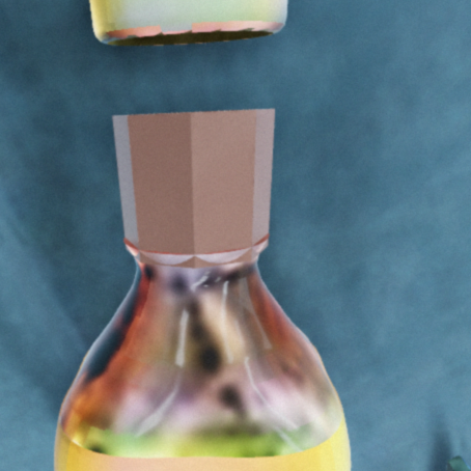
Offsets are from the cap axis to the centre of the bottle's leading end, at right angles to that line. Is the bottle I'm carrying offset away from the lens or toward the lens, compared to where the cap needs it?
It's offset toward the lens.
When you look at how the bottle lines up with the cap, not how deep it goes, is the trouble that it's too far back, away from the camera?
No
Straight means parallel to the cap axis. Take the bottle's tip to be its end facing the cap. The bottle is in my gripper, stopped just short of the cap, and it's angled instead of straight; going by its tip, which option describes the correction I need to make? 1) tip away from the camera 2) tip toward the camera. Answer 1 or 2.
2
